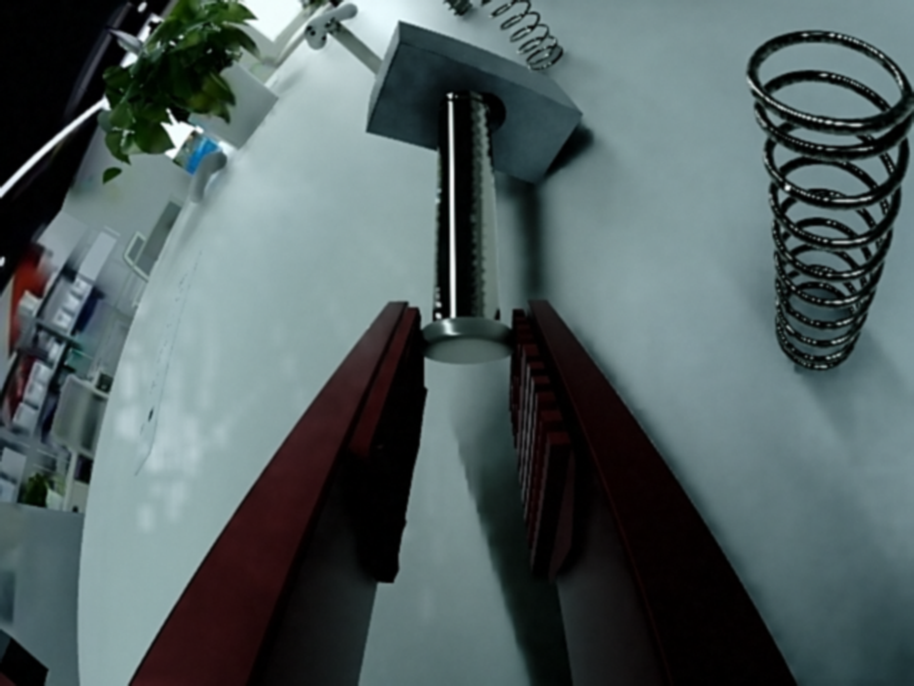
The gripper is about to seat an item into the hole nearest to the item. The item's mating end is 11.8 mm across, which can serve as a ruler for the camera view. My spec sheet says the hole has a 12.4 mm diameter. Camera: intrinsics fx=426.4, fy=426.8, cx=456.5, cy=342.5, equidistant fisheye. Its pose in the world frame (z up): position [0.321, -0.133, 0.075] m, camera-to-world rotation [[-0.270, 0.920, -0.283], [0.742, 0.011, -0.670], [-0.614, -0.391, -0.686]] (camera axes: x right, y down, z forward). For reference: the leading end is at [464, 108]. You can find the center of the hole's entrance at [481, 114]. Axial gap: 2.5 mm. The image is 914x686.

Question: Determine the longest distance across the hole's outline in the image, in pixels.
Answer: 50
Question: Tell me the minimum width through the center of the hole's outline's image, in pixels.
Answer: 43
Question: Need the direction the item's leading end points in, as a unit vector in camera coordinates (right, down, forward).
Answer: [0.00, -0.95, 0.30]
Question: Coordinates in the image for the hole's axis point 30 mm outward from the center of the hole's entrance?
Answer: [506, 178]
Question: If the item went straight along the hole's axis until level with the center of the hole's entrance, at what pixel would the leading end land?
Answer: [462, 104]
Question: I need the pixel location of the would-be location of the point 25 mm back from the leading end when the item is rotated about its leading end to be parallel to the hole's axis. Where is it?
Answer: [481, 159]
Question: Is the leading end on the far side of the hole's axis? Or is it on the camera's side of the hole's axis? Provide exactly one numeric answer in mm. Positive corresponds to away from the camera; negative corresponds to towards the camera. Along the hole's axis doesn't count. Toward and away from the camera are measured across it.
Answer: -4.4
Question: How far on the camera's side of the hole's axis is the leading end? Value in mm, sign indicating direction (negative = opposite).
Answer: 4.4
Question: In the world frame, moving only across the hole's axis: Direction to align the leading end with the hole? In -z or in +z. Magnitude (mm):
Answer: 5.3 mm -z
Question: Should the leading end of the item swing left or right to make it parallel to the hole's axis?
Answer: left
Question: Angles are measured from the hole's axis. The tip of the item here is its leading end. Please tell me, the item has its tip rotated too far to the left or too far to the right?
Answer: Too far to the right.
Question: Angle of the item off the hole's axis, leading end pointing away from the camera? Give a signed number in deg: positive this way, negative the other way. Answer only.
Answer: -14
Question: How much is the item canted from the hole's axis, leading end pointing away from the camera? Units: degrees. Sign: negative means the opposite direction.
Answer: -14
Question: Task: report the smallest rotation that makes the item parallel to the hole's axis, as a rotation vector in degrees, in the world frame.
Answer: [5, -8, 16]
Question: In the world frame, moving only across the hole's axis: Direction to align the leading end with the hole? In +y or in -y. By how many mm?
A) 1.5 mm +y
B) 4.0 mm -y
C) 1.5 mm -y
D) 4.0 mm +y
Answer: A
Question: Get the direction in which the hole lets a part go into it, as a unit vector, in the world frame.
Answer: [-0.88, -0.48, 0.00]
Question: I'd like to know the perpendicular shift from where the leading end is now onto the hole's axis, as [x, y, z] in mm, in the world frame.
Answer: [-0.8, 1.5, -5.3]
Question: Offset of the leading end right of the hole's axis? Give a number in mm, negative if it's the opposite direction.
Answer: -3.3
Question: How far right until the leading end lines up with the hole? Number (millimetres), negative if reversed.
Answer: 3.3
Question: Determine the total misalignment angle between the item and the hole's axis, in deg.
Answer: 19
